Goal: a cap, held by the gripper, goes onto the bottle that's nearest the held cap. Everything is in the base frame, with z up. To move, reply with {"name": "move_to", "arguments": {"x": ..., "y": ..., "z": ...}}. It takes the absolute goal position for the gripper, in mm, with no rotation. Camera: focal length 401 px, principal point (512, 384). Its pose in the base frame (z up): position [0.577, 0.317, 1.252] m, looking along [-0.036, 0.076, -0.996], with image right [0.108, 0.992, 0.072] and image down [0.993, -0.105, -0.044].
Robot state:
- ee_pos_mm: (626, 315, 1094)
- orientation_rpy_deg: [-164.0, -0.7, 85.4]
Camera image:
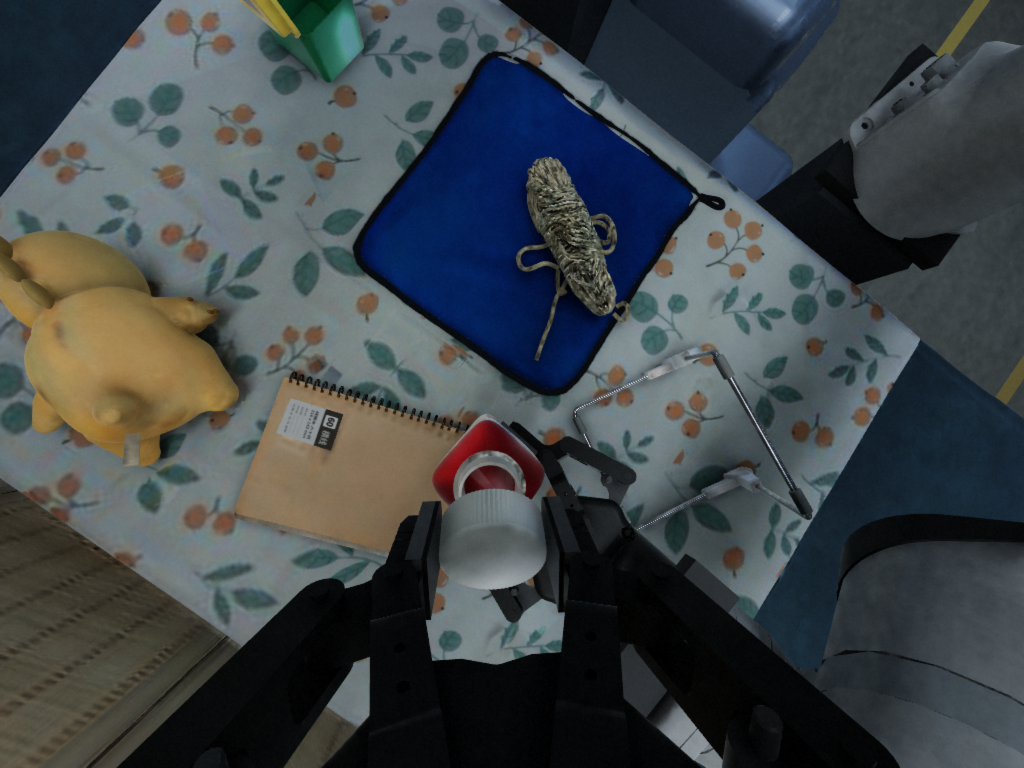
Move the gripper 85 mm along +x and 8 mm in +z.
{"name": "move_to", "arguments": {"x": 711, "y": 315, "z": 1102}}
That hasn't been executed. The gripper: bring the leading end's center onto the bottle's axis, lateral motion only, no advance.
{"name": "move_to", "arguments": {"x": 624, "y": 315, "z": 1094}}
